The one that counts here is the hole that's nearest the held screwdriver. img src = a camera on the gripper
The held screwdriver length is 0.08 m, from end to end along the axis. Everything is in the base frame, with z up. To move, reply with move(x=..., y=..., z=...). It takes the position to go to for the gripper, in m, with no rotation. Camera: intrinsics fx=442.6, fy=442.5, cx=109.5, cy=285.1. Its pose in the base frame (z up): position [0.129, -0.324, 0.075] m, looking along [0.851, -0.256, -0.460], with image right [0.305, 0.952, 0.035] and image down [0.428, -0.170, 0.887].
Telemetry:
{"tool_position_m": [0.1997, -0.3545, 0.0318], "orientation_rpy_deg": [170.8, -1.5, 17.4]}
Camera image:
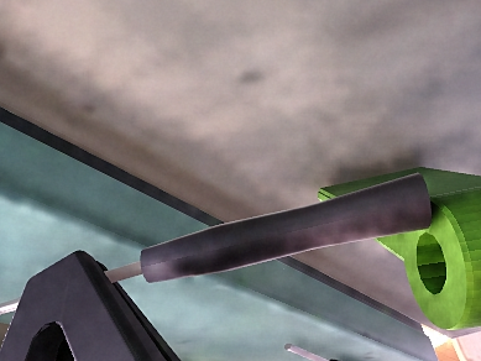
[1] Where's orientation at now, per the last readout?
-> [170.8, -1.5, 17.4]

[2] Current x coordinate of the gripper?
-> 0.1997

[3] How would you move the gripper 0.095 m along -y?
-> move(x=0.1997, y=-0.4495, z=0.0318)
